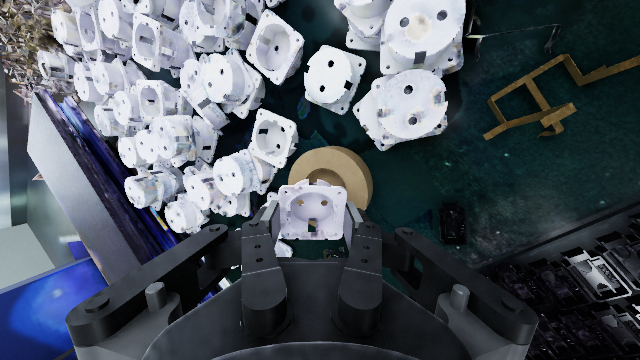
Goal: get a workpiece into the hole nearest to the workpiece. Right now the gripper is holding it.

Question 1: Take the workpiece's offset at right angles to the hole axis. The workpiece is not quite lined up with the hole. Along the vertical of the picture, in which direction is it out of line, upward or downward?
Downward
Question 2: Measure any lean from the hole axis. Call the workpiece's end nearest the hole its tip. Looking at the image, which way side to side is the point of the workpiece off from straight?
Left
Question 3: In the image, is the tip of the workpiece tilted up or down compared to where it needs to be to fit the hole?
up
